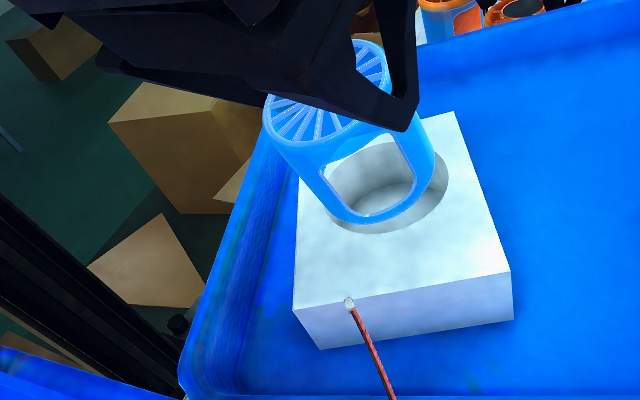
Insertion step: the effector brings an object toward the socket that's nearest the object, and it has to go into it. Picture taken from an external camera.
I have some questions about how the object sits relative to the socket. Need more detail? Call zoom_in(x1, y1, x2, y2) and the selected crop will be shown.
zoom_in(260, 70, 510, 320)
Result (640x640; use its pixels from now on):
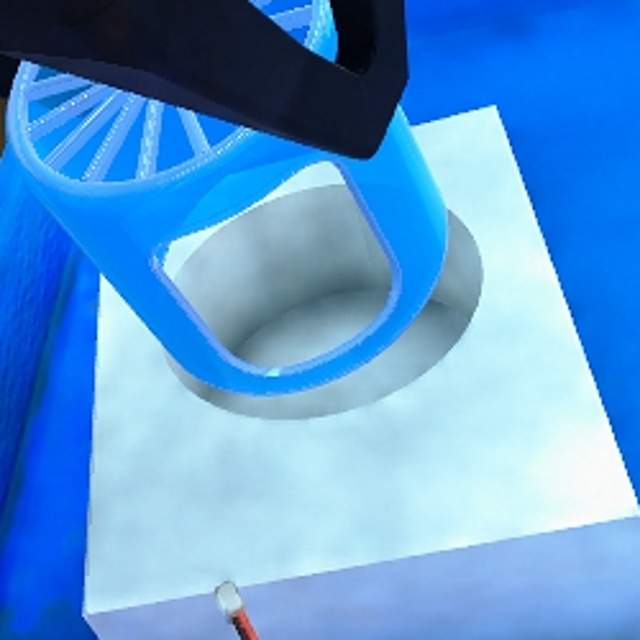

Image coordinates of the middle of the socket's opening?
(314, 291)

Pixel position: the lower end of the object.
(292, 257)

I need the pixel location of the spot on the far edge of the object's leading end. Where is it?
(255, 153)

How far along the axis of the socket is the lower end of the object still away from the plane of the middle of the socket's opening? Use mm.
11.9 mm

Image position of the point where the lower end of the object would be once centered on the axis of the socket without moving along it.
(299, 245)

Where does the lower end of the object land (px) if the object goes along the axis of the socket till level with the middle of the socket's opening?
(307, 303)

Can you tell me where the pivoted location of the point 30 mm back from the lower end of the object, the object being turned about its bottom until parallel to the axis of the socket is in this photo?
(248, 124)

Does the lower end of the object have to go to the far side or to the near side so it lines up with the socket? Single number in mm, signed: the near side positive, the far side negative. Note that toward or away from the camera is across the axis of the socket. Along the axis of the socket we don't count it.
-2.4

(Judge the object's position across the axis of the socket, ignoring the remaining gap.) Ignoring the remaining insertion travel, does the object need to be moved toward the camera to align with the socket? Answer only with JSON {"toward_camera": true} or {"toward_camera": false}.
{"toward_camera": false}

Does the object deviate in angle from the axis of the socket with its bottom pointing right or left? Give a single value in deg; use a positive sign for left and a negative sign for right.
-9

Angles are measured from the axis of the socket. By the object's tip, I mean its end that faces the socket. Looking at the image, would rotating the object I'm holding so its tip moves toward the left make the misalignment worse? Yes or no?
No

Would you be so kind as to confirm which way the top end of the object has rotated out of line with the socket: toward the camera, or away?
Toward

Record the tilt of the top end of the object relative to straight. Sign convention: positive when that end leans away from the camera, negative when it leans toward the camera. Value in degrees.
-9°
